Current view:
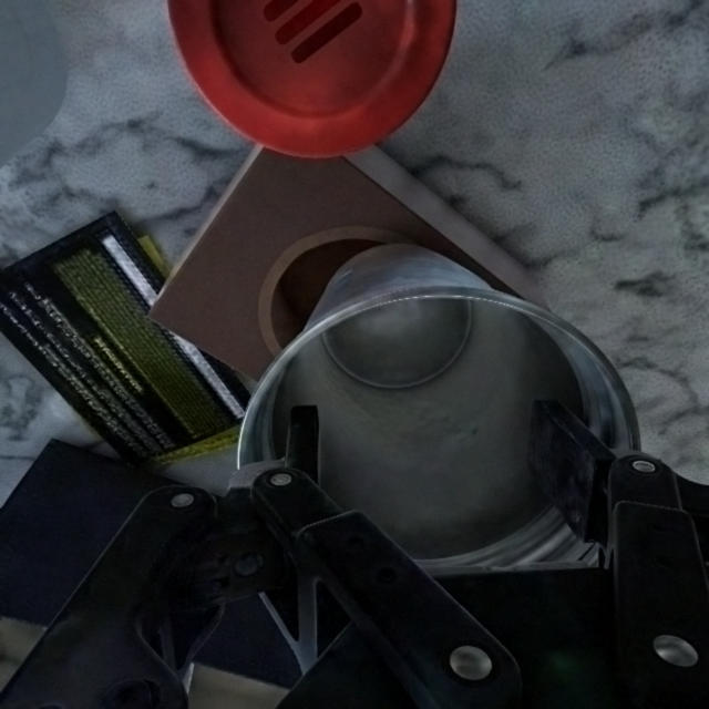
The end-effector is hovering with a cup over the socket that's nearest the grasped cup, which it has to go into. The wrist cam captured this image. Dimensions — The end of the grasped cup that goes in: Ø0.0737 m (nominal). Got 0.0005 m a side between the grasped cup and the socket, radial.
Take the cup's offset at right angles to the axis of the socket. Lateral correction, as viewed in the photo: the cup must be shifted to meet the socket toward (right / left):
Left

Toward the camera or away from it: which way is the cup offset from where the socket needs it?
Toward

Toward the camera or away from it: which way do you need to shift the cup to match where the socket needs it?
Away

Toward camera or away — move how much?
2.9 mm away from the camera.

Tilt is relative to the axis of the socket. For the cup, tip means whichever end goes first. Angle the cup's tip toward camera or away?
toward
